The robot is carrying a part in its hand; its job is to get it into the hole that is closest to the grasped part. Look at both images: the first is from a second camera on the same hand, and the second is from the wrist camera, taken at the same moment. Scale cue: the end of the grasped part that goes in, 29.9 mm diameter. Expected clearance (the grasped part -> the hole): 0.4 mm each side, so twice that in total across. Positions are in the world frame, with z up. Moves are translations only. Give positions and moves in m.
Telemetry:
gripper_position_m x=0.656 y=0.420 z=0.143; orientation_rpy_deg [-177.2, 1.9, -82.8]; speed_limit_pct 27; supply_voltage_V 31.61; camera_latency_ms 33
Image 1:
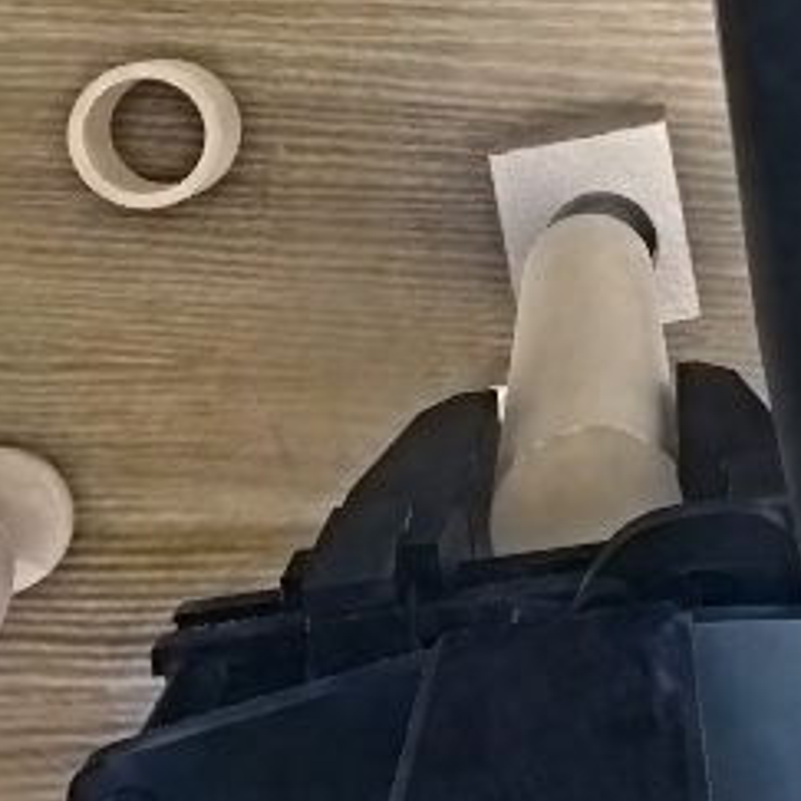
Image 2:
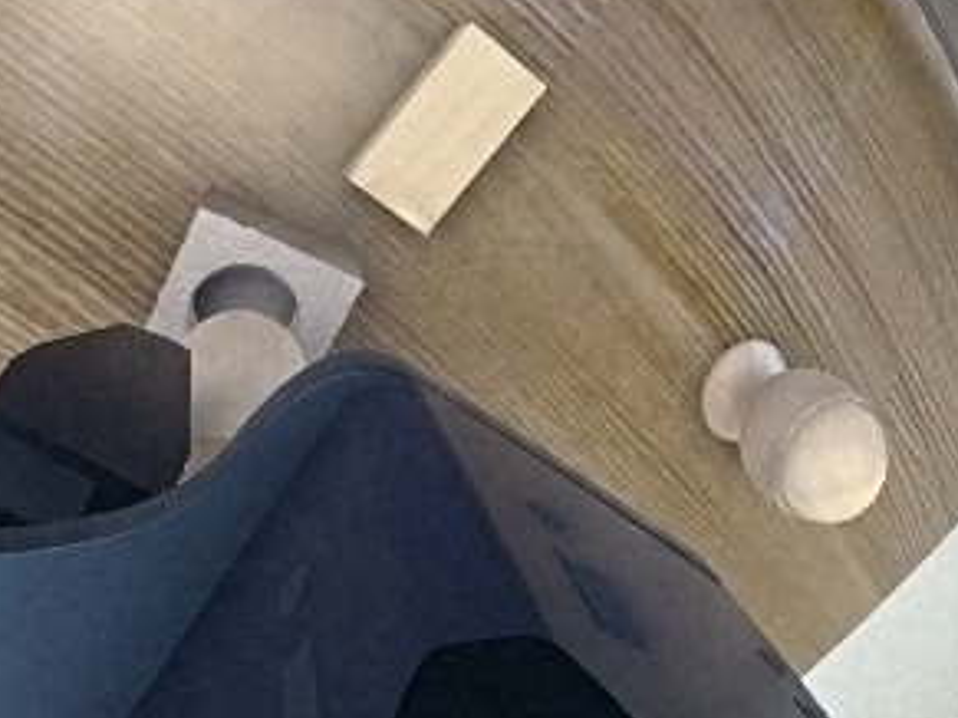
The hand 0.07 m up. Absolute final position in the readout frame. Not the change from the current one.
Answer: x=0.656 y=0.420 z=0.213
